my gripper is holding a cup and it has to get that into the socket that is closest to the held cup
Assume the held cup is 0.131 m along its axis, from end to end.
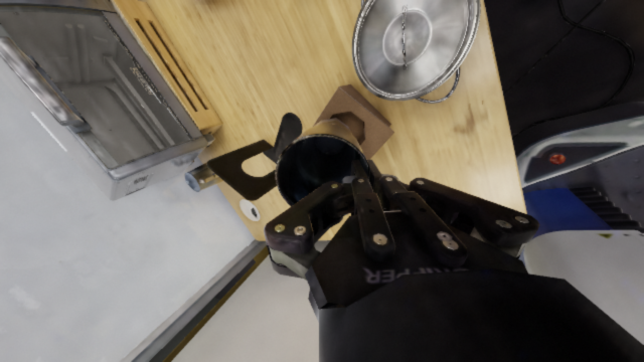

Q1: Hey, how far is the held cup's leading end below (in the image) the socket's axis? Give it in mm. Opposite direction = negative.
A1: 4
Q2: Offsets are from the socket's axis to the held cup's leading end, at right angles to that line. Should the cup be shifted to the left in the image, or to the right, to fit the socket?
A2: It should be shifted to the right.
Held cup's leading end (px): (331, 137)
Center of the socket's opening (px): (344, 133)
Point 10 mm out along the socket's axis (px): (344, 135)
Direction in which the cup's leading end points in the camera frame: [0.10, -0.48, 0.87]
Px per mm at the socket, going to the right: 0.7
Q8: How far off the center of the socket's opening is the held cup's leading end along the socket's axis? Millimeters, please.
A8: Hard to tell when looking along the axis: probably 1 to 29 mm. A side view would settle it.
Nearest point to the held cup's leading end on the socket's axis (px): (344, 134)
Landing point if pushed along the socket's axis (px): (331, 136)
